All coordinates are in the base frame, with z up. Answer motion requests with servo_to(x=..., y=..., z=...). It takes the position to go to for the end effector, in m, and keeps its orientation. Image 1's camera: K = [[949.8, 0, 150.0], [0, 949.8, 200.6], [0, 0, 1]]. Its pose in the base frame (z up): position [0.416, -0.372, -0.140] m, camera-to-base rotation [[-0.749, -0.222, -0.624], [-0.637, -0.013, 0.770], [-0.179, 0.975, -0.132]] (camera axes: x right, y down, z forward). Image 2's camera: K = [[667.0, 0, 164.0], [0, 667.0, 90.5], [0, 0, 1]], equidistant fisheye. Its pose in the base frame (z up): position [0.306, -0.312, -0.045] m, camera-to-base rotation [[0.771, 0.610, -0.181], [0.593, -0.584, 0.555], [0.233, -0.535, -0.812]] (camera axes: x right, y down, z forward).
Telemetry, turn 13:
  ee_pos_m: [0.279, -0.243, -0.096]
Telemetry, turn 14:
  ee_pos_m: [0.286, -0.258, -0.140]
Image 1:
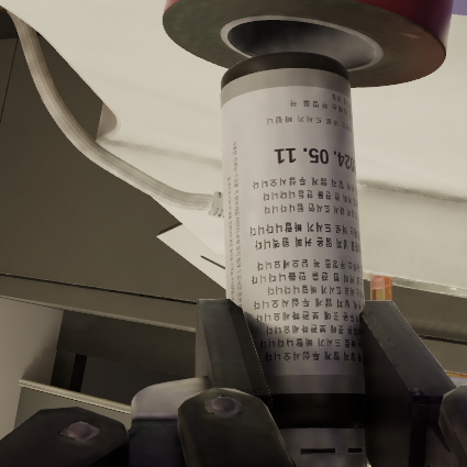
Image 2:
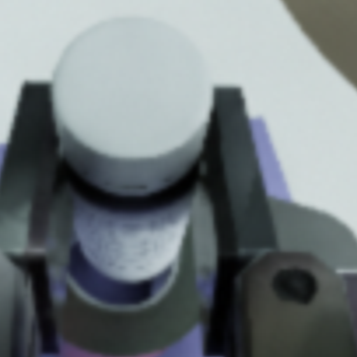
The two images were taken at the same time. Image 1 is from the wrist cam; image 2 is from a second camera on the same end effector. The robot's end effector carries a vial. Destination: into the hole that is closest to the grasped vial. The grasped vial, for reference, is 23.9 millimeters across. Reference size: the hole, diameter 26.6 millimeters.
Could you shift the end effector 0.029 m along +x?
servo_to(x=0.315, y=-0.258, z=-0.140)
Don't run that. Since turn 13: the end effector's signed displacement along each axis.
[0.007, -0.015, -0.044]
